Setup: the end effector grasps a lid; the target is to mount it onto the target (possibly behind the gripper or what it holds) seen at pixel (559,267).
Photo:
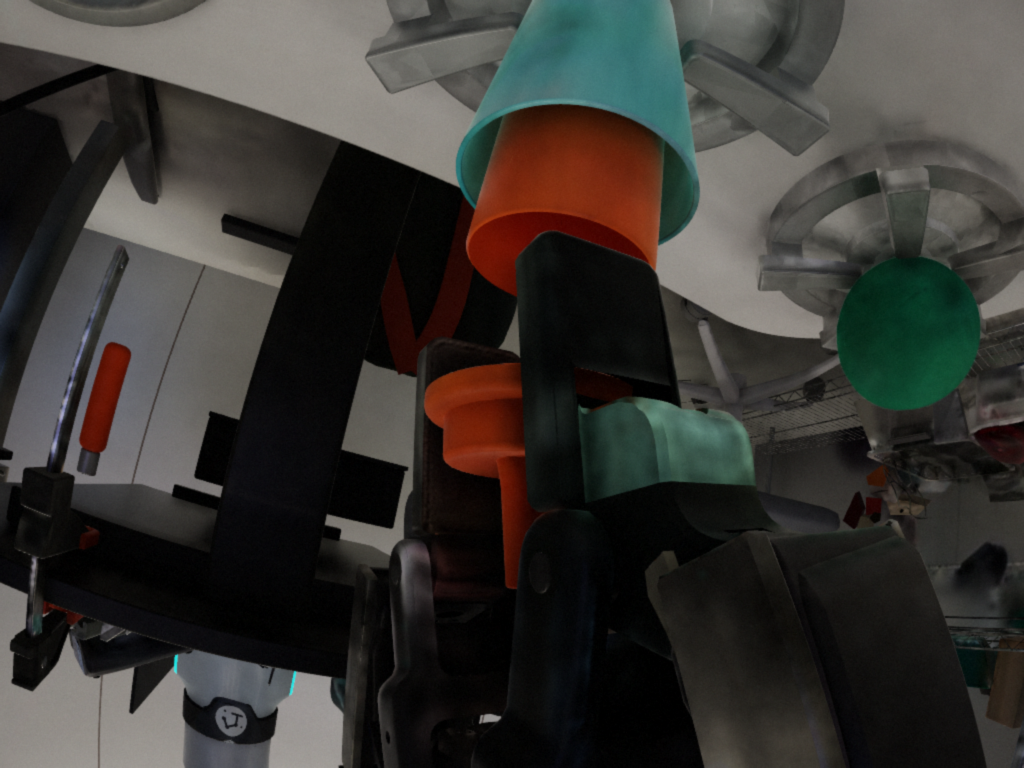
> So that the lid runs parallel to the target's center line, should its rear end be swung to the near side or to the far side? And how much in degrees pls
2° to the far side
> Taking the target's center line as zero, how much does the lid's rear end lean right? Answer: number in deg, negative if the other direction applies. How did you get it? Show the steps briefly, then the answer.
Leading end at [533, 402]
20 mm back along its center line: [528, 525]
If it were straight, that would be at [511, 523]
The difference has a component of 16.8 px right
At about 6.4 px/mm, that's 16.8 / 6.4 = 2.6 mm
Its rear end leans asin(2.6 / 20) = 7° that way, so its leading end points left
Final answer: +7
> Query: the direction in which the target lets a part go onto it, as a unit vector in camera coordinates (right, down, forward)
[0.18, -0.94, 0.29]
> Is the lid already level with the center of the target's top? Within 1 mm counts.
no
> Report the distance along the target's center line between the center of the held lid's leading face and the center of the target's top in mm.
26.0 mm
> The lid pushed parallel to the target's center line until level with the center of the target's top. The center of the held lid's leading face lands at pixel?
[557, 266]
